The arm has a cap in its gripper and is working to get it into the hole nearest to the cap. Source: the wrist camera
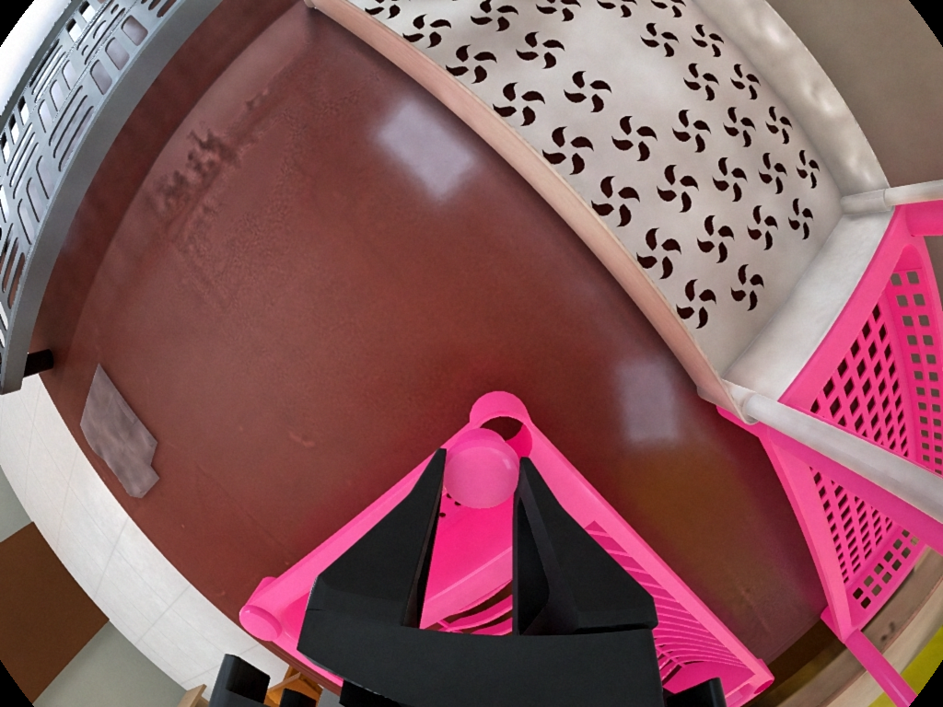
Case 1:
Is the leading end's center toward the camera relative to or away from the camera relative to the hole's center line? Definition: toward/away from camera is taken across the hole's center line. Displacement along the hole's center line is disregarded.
away

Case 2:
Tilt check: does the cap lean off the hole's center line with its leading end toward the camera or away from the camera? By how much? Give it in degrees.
toward, 5°

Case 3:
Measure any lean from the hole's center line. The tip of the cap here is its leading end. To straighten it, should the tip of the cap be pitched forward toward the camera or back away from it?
The tip should be pitched back away from the camera.

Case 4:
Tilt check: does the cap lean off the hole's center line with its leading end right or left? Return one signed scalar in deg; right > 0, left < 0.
0

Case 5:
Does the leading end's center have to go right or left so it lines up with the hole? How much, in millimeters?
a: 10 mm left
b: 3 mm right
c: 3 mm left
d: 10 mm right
d
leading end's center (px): x=480, y=452
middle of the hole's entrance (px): x=503, y=443
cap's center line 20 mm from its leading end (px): x=481, y=479
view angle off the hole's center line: 23°
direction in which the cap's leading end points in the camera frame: [0.00, -0.25, 0.97]
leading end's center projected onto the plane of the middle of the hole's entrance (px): x=480, y=450
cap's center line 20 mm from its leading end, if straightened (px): x=480, y=475
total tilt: 5°
